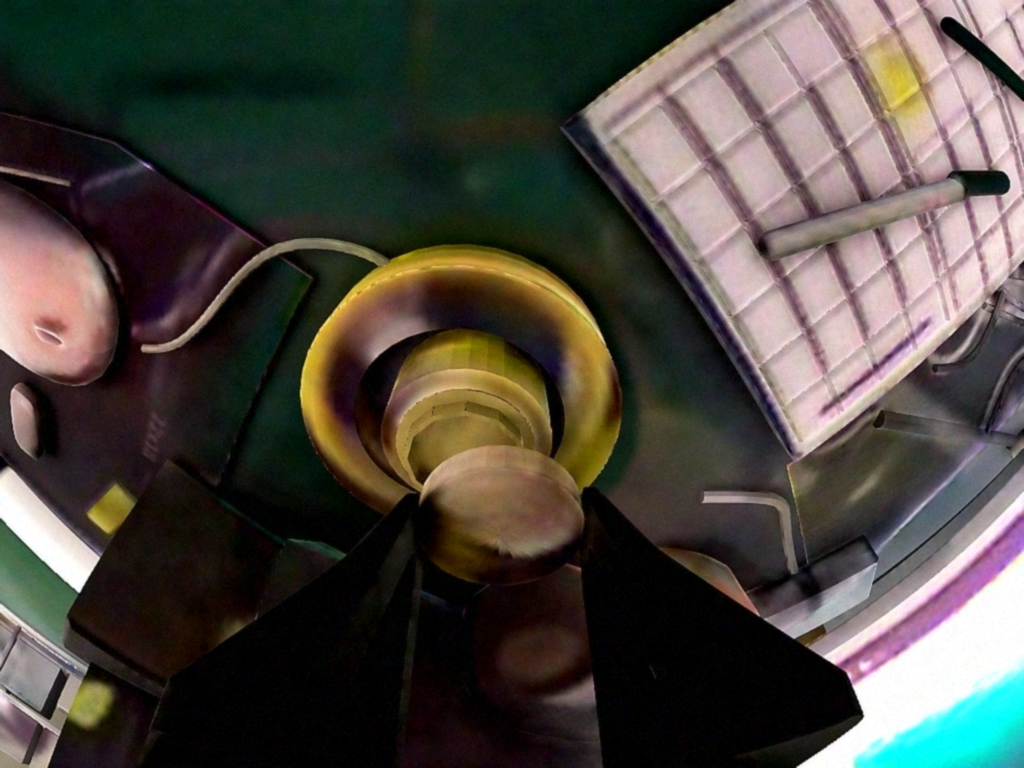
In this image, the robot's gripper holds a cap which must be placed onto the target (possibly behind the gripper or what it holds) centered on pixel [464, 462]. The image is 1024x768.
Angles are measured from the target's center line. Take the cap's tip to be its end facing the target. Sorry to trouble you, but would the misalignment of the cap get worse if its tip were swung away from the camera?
Yes
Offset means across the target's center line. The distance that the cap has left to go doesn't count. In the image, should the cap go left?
Yes
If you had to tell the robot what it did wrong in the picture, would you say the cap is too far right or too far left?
I'd say it's too far right.
